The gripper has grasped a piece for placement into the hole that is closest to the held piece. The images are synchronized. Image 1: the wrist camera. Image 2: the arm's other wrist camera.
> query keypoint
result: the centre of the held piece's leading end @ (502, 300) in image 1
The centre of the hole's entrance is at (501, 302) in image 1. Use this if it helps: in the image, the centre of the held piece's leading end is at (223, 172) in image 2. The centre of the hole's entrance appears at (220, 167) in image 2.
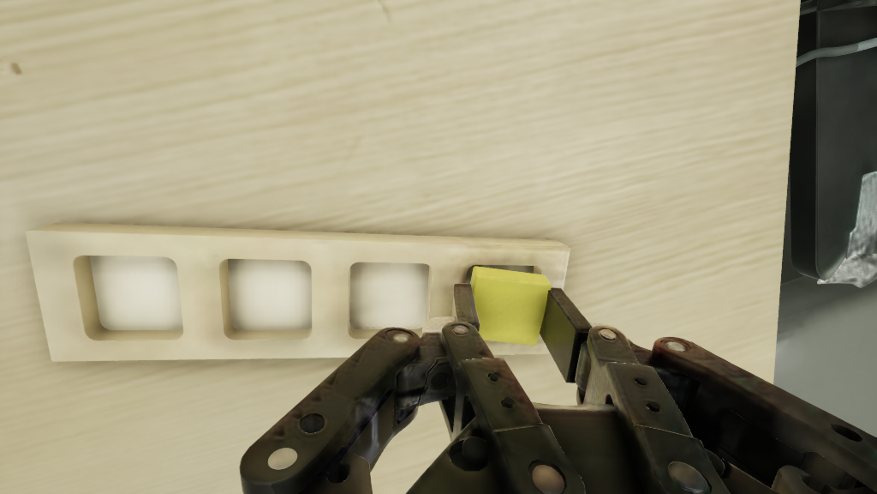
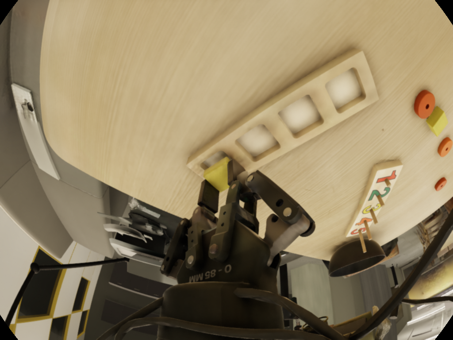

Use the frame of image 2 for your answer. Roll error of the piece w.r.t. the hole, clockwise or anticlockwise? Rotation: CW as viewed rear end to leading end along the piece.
Clockwise
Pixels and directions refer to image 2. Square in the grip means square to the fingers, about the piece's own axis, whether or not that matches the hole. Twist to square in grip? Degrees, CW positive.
-5.6°
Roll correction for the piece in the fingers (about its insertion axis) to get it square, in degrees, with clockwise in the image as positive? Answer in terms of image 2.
-5.6°
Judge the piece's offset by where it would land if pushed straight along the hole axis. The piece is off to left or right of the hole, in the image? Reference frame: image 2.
Right
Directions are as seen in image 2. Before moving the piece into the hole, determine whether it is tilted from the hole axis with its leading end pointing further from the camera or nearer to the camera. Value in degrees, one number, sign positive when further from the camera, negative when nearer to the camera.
7.6
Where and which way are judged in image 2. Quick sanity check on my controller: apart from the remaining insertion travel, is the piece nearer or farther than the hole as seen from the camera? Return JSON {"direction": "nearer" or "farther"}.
{"direction": "farther"}
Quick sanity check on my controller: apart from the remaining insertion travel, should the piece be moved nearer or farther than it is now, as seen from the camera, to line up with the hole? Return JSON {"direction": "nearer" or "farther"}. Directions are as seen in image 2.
{"direction": "nearer"}
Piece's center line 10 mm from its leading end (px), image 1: (507, 311)
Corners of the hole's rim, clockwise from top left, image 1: (467, 264), (543, 266), (532, 337), (459, 338)
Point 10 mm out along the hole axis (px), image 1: (508, 311)
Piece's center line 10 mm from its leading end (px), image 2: (223, 178)
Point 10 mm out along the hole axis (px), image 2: (219, 173)
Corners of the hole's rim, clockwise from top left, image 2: (198, 165), (221, 149), (243, 169), (220, 182)
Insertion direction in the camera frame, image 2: [0.06, -0.70, 0.71]
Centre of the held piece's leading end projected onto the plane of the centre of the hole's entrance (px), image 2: (223, 168)
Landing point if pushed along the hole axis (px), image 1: (498, 295)
